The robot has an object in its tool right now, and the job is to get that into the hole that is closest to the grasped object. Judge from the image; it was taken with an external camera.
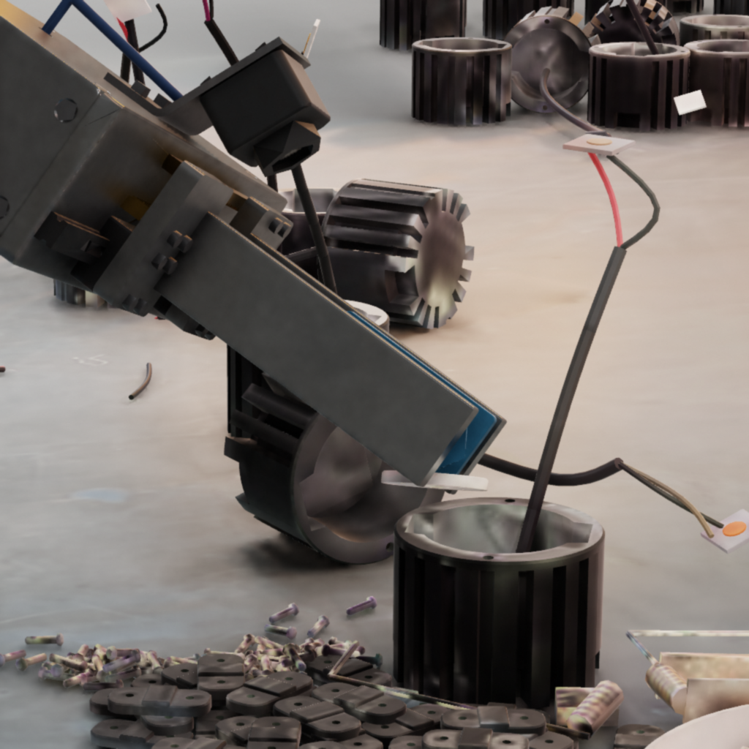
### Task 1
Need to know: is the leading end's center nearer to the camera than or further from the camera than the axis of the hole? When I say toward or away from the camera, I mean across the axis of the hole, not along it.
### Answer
further
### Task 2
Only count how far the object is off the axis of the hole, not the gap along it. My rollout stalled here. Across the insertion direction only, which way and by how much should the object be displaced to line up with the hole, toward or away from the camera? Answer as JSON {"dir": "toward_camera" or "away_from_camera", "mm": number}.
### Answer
{"dir": "toward_camera", "mm": 2.4}
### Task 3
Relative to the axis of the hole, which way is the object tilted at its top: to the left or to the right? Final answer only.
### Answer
right
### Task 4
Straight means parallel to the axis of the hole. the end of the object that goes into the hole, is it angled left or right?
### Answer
left
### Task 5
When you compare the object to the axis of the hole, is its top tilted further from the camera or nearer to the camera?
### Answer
further
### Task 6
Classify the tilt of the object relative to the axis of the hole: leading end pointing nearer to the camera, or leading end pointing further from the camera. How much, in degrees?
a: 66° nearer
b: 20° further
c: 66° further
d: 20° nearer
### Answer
d
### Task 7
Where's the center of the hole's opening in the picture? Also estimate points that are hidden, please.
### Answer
(499, 528)
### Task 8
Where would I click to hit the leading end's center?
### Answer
(434, 486)
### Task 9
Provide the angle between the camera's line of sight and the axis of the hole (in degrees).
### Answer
72°
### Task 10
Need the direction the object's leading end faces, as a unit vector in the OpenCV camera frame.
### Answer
[-0.08, 0.99, -0.08]
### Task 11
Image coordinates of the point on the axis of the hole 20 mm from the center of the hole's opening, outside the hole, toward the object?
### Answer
(500, 448)
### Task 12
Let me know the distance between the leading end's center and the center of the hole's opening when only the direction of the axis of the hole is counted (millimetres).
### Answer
9.4 mm
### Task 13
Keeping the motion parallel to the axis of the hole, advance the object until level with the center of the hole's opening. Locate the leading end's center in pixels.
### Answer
(433, 523)
